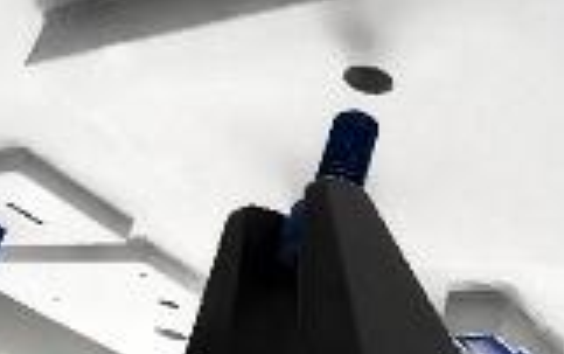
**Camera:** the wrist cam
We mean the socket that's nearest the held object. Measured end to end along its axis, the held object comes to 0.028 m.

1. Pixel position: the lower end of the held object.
[356, 123]
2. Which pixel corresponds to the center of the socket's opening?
[368, 80]
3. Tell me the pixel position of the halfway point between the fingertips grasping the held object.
[294, 200]
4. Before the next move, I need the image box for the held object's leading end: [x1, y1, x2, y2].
[334, 107, 379, 138]
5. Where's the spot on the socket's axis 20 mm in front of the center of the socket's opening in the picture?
[345, 180]
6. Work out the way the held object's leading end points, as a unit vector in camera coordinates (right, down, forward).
[0.28, -0.72, 0.64]
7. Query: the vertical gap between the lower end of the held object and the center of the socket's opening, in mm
9.0 mm
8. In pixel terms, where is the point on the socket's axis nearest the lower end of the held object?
[358, 123]
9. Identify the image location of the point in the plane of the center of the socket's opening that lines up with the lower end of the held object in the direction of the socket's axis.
[366, 80]
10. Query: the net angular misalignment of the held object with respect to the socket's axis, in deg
10°
